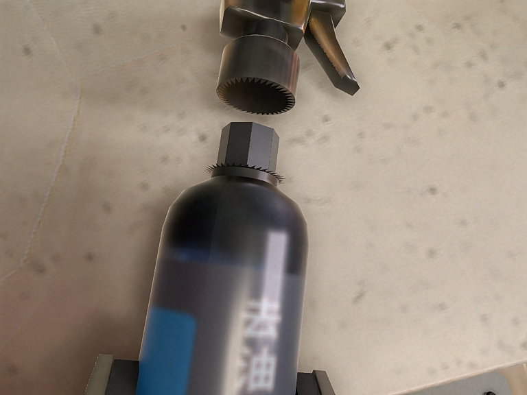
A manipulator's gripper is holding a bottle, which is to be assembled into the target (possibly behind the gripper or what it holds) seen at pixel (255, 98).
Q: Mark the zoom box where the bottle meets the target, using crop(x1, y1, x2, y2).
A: crop(90, 50, 400, 360)
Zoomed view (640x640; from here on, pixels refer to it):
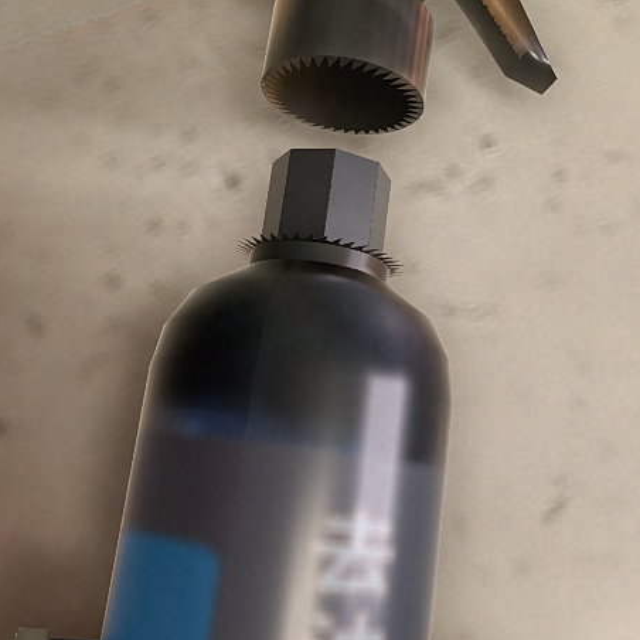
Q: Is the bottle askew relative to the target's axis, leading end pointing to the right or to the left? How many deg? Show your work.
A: Leading end at [332, 171]
50 mm back along its center line: [292, 461]
If it were straight, that would be at [288, 460]
The difference has a component of 3.5 px to the right
At about 6.2 px/mm, that's 3.5 / 6.2 = 0.6 mm
Its rear end leans asin(0.6 / 50) = 1° that way, so its leading end points to the left
=> left, 1°
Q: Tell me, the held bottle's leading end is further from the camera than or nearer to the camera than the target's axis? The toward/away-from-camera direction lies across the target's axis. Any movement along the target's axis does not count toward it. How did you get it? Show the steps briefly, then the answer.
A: Leading end at [332, 171], target at [342, 99]
Gap along the axis ≈ 14.5 mm
Pushed straight in, it lands at [343, 96]
Its miss has a component of 3.9 px nearer to the camera
Scale that way ≈ 2.55 px/mm
Offset = 3.9 / 2.55 = 1.5 mm
=> nearer
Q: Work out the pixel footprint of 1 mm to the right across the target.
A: 5.6
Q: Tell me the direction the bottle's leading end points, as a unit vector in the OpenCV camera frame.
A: [0.12, -0.97, 0.21]
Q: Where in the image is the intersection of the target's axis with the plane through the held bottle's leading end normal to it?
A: [330, 174]
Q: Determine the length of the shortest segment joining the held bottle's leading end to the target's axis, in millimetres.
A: 1.6 mm
